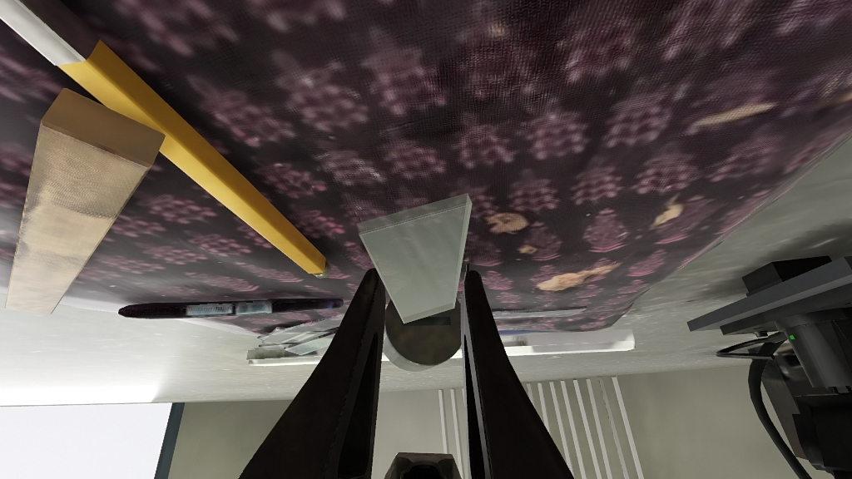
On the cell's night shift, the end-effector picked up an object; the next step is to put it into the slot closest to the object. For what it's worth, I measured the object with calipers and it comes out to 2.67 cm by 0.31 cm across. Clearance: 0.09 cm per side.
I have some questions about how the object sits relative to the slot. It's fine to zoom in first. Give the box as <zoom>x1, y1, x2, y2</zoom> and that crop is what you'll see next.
<zoom>350, 170, 580, 400</zoom>
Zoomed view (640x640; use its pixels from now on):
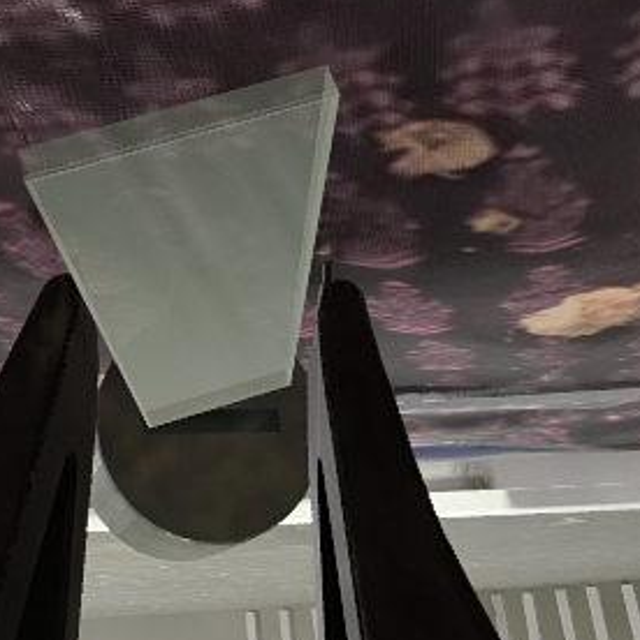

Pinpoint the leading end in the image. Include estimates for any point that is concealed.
(217, 398)

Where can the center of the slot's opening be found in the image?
(212, 421)

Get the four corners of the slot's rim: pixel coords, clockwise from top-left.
(142, 410), (278, 408), (281, 432), (142, 434)

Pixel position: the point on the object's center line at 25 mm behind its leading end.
(213, 364)

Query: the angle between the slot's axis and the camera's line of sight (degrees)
18.1°

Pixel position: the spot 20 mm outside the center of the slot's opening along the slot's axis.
(236, 396)

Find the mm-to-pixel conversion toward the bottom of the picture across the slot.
5.0

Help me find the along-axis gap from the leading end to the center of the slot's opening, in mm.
19.6 mm

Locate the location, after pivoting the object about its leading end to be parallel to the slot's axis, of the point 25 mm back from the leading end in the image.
(253, 360)

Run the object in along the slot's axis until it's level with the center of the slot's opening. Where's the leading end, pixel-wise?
(195, 422)

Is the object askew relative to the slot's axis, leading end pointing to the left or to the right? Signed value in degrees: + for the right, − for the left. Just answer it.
14.9

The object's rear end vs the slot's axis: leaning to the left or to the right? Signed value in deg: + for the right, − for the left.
-14.9

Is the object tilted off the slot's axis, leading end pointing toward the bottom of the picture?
no

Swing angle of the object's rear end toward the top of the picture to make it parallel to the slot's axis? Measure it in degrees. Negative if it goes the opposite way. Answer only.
1.9

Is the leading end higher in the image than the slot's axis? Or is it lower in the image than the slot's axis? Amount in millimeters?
lower, 0.4 mm

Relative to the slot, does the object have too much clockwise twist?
No.

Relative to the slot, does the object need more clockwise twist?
Yes.

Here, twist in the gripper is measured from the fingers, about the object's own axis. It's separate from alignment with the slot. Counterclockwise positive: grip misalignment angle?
+17.2°

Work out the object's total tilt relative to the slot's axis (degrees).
15.0°

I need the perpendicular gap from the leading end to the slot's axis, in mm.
3.5 mm
